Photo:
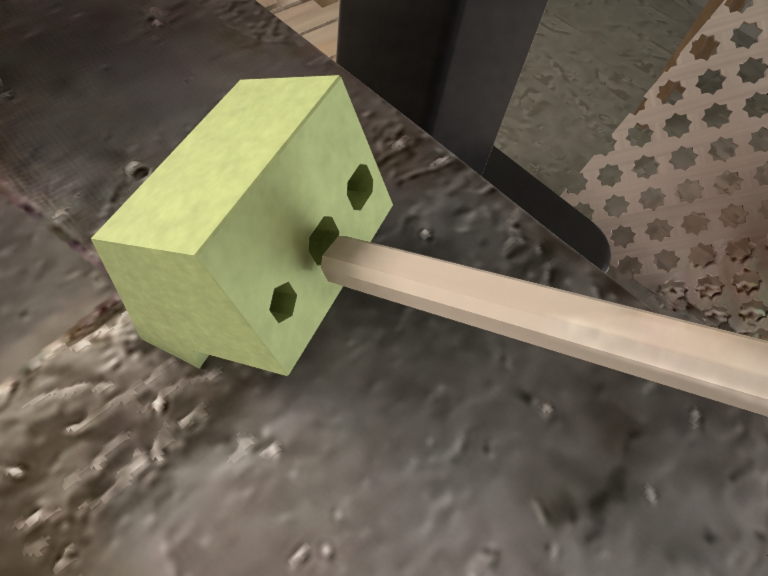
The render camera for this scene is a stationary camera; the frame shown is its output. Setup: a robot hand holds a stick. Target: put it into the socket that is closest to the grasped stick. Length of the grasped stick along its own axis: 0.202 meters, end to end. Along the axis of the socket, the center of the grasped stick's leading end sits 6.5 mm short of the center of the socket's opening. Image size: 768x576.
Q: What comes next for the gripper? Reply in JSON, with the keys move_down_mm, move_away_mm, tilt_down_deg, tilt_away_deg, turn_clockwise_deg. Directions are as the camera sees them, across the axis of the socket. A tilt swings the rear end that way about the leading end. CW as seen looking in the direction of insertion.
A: {"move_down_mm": -3.7, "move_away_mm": 3.2, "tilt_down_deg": -6, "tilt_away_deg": 3, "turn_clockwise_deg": 0}

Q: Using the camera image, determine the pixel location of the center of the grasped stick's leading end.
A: (337, 258)

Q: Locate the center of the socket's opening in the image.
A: (324, 240)

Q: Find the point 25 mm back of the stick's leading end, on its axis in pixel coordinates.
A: (429, 284)

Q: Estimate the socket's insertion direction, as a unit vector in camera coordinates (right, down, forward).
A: [-0.85, -0.14, 0.51]

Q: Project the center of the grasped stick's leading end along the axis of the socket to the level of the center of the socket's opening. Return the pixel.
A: (314, 255)
